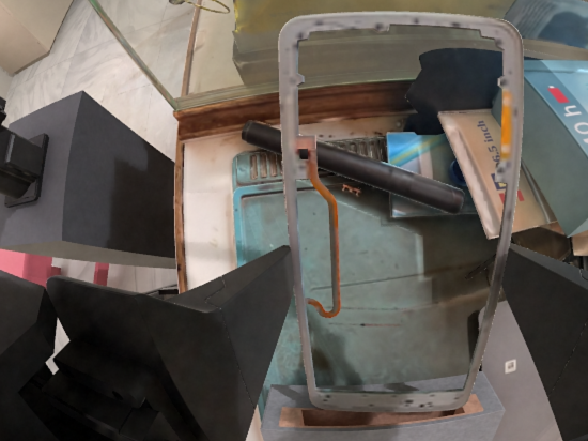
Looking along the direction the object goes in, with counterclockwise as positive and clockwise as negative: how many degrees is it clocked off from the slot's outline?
-7°
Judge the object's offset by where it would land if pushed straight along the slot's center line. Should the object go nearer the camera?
Yes
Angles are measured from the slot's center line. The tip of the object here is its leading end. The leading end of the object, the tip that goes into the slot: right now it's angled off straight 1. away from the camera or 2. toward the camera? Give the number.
1
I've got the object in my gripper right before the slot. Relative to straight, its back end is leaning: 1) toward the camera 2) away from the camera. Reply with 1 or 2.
1
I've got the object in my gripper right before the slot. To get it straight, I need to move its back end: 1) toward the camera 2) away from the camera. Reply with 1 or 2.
2
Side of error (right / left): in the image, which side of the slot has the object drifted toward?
Right
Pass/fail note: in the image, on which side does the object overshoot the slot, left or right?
Right
